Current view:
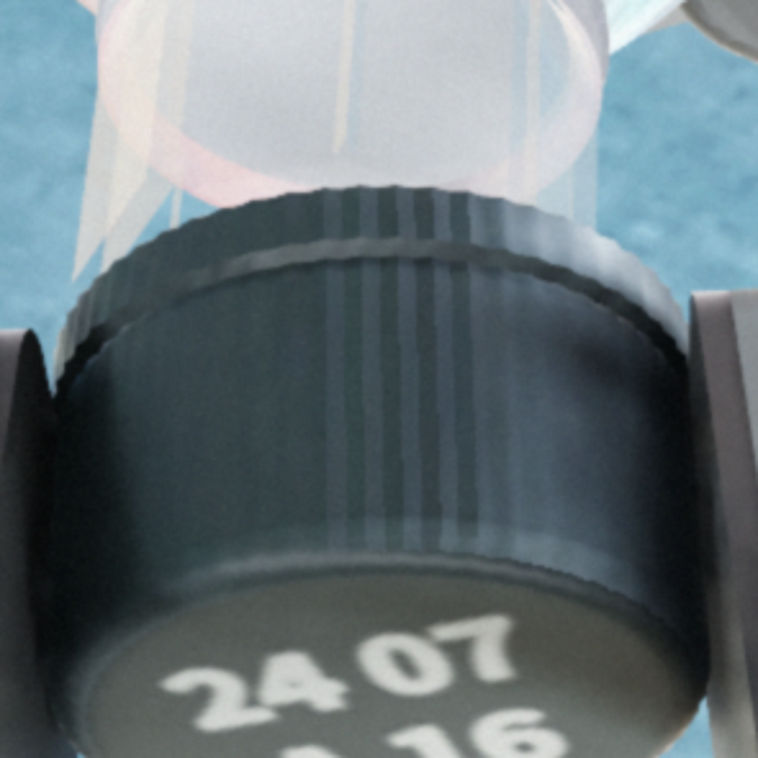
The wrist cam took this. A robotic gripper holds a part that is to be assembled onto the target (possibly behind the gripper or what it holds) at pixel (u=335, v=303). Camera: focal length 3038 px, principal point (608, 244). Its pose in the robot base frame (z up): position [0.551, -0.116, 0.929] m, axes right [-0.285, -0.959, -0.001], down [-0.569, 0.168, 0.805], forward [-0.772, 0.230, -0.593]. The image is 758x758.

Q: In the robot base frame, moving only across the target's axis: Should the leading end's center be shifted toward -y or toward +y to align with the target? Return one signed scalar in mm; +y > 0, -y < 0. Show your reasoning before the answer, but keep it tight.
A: Move to the right ≈ -2.2 mm, along [-0.38, -0.92, 0.00]
Move away from the viewer ≈ 0.4 mm, along [-0.92, 0.38, 0.00]
y: -2.2 × -0.92 + 0.4 × 0.38 = 2.2 mm
Answer: 2.2
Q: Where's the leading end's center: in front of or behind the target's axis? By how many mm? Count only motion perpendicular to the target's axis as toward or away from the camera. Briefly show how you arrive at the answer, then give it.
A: Leading end at (376, 370), target at (335, 303)
Gap along the axis ≈ 4.1 mm
Pushed straight on, it lands at (380, 301)
Its miss has a component of 4.1 px toward the viewer
Scale that way ≈ 11.59 px/mm
Offset = 4.1 / 11.59 = 0.4 mm
Answer: 0.4 mm in front
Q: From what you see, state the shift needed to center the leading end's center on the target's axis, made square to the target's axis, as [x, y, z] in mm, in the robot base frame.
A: [0.5, 2.1, 0.0]
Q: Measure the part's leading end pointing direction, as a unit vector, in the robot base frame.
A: [0.04, 0.05, -1.00]
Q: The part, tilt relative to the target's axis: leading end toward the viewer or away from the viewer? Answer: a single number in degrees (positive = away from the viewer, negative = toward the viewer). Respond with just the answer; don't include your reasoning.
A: -1
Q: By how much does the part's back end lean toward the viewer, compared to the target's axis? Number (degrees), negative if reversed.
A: -1
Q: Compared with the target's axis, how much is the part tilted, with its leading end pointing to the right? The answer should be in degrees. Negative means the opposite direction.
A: -4
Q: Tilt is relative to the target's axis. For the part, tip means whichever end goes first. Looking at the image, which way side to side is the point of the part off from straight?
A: Left
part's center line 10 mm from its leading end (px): (379, 549)
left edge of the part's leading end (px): (53, 368)
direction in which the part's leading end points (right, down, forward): [-0.06, -0.82, 0.57]
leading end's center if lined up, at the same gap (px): (331, 371)
